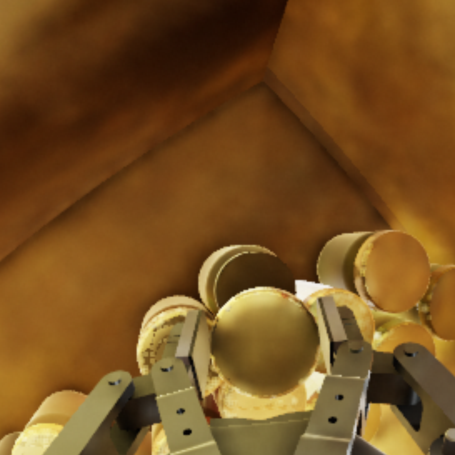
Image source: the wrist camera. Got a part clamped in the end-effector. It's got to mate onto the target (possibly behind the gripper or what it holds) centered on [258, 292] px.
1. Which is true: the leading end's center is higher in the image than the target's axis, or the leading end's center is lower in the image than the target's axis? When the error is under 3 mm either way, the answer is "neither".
Lower

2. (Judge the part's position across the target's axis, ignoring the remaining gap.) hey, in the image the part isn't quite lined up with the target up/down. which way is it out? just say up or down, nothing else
down

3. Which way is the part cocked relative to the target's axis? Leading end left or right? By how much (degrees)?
Right, 16°
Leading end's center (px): (265, 342)
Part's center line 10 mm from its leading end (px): (264, 345)
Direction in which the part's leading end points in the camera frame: [0.06, 0.05, 1.00]

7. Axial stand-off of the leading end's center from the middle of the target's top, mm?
Can't tell exactly when looking along the axis: probably 20 to 43 mm. A side view would help.
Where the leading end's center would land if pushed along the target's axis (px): (250, 329)
